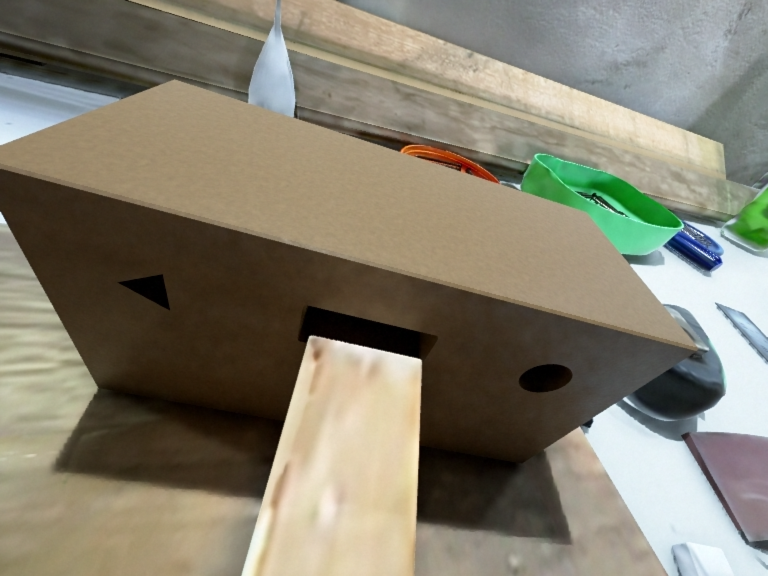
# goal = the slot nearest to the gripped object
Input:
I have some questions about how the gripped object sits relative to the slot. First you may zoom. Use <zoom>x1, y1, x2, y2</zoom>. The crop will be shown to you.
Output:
<zoom>170, 246, 500, 576</zoom>
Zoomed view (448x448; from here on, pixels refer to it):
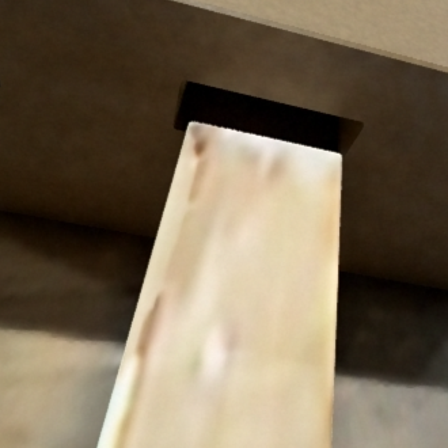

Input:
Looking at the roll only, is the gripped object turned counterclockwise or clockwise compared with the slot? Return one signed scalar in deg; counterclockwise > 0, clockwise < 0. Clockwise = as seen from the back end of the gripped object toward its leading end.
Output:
1

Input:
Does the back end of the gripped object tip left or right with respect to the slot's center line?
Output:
Left

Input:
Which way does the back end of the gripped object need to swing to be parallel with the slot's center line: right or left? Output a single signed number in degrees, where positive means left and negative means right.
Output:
-2

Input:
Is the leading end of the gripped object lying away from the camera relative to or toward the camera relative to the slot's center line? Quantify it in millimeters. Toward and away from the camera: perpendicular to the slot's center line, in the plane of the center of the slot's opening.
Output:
Toward, 0.5 mm

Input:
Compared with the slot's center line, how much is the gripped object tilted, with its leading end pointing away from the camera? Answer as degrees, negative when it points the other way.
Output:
-10

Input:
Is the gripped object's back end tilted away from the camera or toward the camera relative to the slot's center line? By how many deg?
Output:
Away, 10 degrees
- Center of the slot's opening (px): x=266, y=125
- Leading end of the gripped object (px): x=264, y=145
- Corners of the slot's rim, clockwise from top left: x=181, y=79, x=366, y=122, x=339, y=165, x=172, y=128
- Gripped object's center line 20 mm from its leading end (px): x=237, y=316
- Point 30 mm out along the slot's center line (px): x=237, y=385
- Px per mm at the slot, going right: 7.1
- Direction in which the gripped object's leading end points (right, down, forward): [0.10, -0.78, 0.62]
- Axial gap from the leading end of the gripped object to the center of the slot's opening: 3.8 mm
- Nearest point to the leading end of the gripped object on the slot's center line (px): x=264, y=147
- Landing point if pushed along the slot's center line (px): x=266, y=123
